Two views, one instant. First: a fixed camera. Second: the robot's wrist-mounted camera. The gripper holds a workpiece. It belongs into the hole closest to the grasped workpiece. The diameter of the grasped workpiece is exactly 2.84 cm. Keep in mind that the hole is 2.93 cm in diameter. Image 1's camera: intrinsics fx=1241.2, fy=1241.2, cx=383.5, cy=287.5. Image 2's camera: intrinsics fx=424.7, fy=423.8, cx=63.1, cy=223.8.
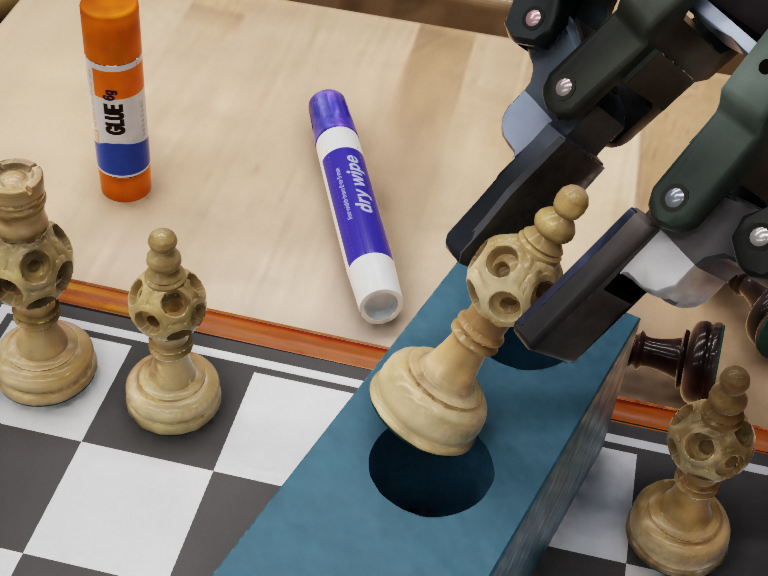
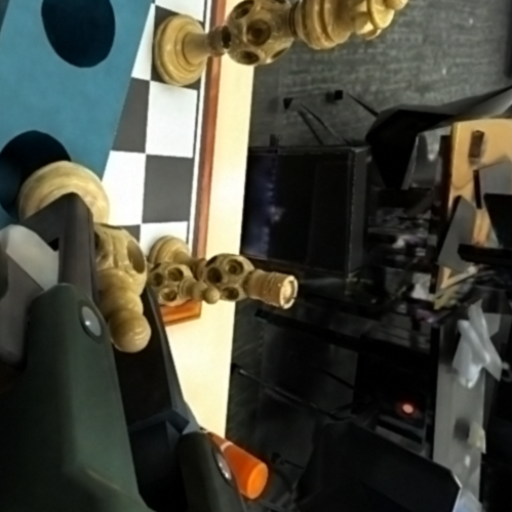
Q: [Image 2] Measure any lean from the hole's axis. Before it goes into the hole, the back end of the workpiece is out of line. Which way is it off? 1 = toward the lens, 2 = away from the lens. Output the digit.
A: 1

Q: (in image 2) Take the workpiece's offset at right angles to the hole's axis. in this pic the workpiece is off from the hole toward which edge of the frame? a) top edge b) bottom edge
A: b

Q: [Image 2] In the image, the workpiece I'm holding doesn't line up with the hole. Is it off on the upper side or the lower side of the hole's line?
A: lower

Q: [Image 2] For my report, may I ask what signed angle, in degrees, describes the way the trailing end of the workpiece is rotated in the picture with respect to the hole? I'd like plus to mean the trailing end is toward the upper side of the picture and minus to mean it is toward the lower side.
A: -16°

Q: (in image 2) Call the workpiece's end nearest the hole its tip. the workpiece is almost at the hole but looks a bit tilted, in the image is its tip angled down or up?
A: its tip is angled up.

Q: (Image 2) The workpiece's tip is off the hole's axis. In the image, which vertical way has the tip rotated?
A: Up

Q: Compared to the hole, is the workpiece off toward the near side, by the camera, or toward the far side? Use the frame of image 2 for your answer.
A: Toward the far side, 5.6 mm.
